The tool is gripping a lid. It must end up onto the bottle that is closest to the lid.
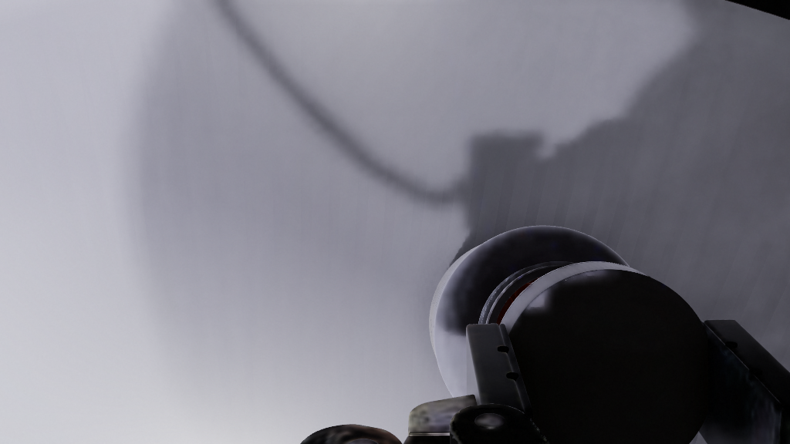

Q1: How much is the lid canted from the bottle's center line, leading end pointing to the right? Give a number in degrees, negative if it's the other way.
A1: -1

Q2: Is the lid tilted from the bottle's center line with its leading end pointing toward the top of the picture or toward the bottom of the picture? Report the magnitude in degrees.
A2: 7° up

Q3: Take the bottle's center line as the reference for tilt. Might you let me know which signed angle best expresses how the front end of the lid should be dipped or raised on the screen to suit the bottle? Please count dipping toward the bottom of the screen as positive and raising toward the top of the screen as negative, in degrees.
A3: +7°

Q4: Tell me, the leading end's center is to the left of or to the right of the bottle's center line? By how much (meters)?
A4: 0.0015 m right

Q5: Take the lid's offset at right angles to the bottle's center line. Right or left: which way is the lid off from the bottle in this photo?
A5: It's off to the right.

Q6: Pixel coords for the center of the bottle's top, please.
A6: [562, 342]

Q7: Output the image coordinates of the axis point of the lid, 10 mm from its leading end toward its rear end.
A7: [606, 375]

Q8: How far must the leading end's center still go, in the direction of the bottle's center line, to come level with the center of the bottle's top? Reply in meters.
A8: Unclear when looking along the axis: about 0.0170 to 0.0380 m. A look from the side would settle it.

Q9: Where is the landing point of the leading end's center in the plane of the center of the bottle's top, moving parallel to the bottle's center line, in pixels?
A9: [569, 352]

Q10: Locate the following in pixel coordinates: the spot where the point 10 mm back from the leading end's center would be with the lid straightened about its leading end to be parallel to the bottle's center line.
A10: [605, 368]
